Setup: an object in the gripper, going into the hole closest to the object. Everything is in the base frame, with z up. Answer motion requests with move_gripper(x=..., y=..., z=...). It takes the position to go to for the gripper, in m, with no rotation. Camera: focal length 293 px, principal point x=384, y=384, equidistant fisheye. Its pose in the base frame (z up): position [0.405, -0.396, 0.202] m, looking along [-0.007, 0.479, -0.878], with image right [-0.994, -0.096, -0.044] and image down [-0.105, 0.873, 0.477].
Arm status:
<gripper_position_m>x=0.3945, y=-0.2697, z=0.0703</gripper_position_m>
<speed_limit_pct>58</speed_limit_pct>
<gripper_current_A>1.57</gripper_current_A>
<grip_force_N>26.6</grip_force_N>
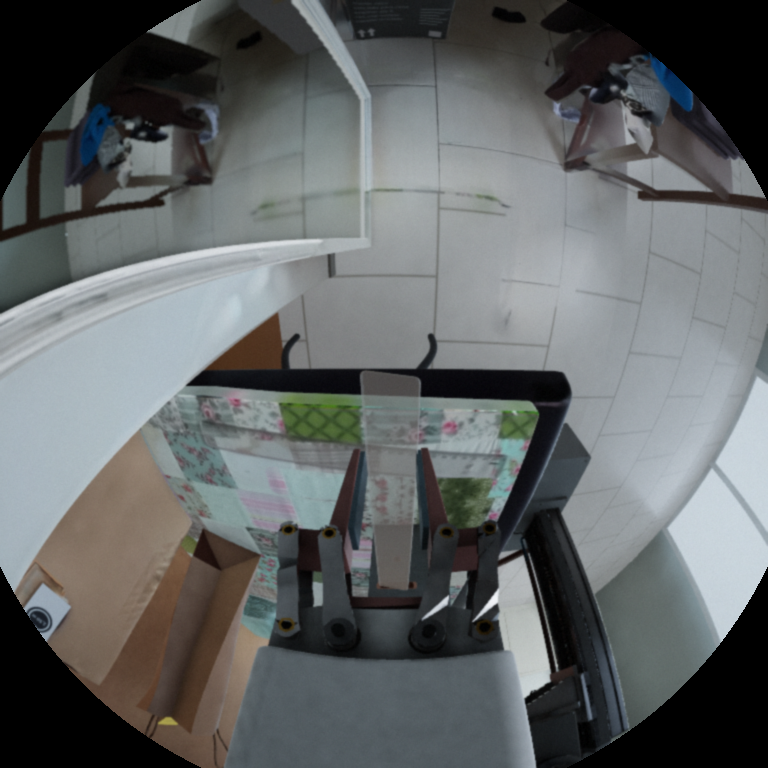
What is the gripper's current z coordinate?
0.0703

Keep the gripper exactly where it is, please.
move_gripper(x=0.3945, y=-0.2697, z=0.0703)
